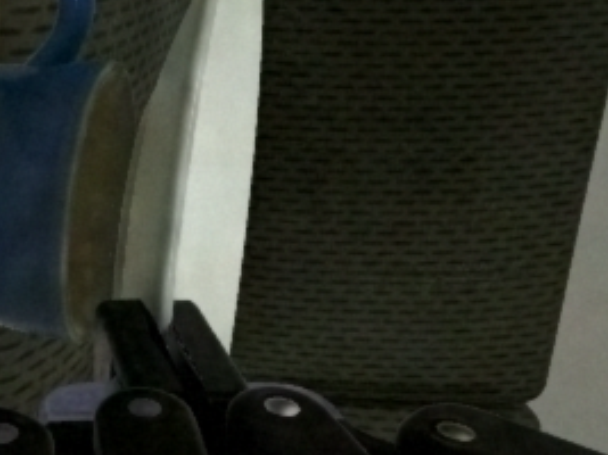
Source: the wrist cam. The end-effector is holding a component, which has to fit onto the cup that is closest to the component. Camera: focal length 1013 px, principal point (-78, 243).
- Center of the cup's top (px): (104, 204)
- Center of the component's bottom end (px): (146, 240)
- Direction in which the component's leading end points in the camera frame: [-0.92, -0.11, 0.37]
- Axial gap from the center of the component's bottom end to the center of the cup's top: 9.0 mm
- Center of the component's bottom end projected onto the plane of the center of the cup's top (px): (105, 235)
